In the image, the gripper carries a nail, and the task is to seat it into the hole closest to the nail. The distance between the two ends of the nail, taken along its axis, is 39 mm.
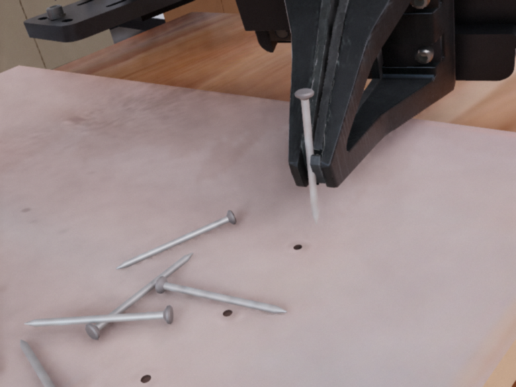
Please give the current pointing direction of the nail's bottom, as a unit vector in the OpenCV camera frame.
[0.12, 0.86, 0.49]
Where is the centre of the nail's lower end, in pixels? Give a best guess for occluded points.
(316, 223)
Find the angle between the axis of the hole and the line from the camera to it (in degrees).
56°
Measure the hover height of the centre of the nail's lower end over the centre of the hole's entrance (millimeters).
7.1 mm
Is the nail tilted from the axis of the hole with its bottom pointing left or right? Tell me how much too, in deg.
left, 5°
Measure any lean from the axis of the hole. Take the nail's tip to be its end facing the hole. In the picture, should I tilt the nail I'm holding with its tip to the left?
No
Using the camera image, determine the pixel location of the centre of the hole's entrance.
(297, 247)
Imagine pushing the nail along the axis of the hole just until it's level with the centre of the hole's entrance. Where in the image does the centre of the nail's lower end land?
(320, 244)
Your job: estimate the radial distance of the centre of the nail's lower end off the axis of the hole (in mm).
6.4 mm
